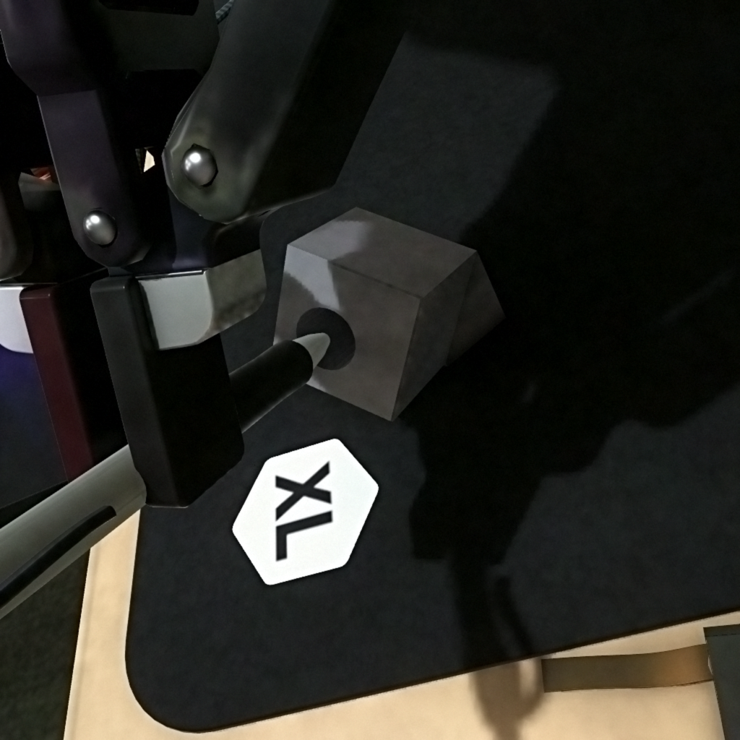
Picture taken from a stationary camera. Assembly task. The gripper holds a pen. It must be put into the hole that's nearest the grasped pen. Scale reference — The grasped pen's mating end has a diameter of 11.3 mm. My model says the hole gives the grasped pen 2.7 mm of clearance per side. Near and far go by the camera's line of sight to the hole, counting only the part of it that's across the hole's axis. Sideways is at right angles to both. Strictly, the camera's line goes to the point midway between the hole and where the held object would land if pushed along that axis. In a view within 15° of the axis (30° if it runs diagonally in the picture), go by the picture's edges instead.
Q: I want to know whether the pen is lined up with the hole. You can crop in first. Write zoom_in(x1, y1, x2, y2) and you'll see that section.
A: zoom_in(230, 250, 430, 450)
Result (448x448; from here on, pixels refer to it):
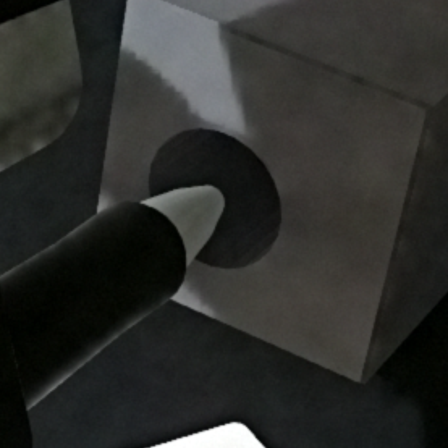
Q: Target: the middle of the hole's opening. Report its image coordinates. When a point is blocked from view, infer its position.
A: [213, 199]
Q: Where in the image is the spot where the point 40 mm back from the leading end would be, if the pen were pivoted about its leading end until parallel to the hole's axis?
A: [0, 364]
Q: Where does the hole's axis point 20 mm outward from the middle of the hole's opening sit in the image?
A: [119, 274]
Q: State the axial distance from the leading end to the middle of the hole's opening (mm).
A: 1 mm
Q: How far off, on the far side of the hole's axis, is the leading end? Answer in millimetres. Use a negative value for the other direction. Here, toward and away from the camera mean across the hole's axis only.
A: 0
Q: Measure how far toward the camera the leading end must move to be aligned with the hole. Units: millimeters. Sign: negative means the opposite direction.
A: 0
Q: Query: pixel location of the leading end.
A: [209, 200]
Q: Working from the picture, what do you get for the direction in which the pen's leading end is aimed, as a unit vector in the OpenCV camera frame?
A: [0.37, -0.33, 0.87]
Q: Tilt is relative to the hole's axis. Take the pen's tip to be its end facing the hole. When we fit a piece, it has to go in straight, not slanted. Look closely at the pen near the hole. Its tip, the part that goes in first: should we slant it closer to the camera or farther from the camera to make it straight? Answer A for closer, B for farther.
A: A
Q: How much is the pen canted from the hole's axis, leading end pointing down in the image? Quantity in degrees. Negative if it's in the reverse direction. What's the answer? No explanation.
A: +1.2
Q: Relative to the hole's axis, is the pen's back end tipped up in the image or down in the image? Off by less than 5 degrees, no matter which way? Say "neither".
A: neither
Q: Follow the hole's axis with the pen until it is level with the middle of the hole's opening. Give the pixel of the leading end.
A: [214, 197]
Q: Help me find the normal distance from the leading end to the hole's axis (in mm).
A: 0 mm
